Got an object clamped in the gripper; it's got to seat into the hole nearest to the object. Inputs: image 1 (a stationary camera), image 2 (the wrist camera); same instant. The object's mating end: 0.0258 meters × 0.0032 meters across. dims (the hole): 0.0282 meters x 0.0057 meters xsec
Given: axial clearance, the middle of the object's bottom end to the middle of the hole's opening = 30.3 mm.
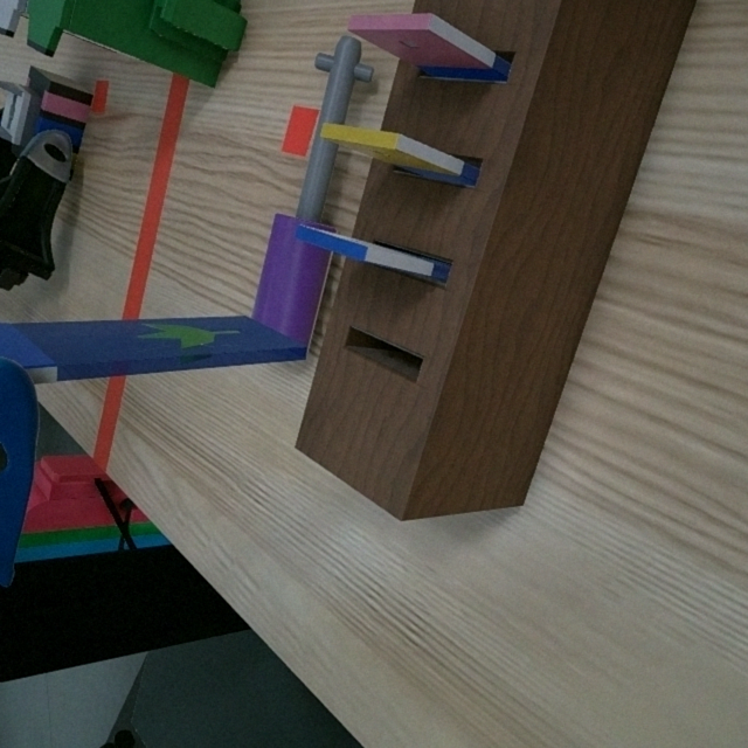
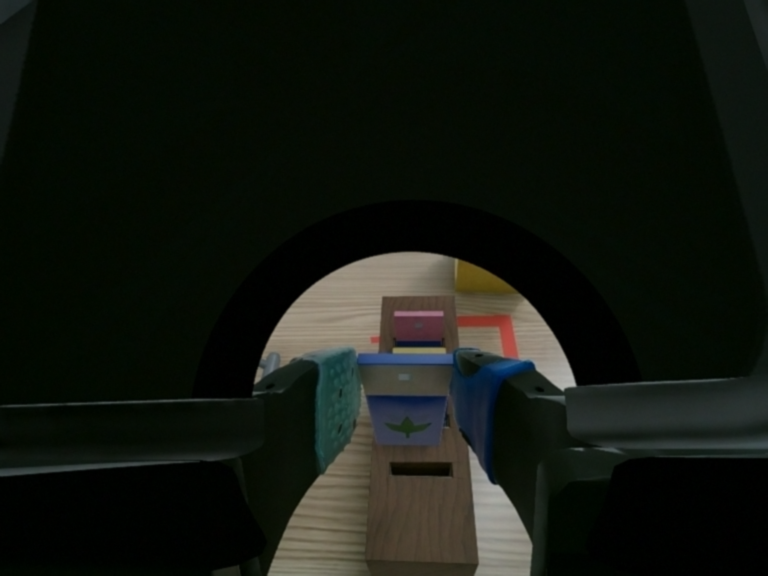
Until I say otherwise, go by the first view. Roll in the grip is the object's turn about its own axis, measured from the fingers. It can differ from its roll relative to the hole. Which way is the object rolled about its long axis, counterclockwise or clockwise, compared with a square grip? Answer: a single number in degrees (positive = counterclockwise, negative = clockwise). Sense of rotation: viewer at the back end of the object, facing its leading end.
-1

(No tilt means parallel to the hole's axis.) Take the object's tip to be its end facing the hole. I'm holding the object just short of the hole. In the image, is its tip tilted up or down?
Up

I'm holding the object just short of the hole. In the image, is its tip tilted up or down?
Up

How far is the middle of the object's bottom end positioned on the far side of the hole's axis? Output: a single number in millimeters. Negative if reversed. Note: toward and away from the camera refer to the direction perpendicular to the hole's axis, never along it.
4.9

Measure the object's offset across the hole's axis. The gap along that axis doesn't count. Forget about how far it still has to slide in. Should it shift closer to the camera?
Yes

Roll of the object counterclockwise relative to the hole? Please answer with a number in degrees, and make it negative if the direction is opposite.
0

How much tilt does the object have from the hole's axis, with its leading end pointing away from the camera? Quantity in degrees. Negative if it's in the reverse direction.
-1

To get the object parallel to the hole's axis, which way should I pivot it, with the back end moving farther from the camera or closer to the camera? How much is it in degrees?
closer, 1°
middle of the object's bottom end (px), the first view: (274, 336)
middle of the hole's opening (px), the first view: (380, 351)
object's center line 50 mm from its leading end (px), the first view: (53, 349)
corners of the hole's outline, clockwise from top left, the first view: (348, 323), (422, 357), (415, 382), (342, 346)
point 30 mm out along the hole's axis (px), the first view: (288, 341)
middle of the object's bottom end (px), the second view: (408, 441)
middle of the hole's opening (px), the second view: (420, 469)
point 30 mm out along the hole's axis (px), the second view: (420, 440)
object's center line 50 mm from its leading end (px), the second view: (406, 395)
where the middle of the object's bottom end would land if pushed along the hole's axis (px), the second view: (409, 470)
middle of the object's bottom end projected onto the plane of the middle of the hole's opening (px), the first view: (367, 347)

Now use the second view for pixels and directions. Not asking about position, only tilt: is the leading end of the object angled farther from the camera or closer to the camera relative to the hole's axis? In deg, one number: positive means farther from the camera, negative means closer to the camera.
8
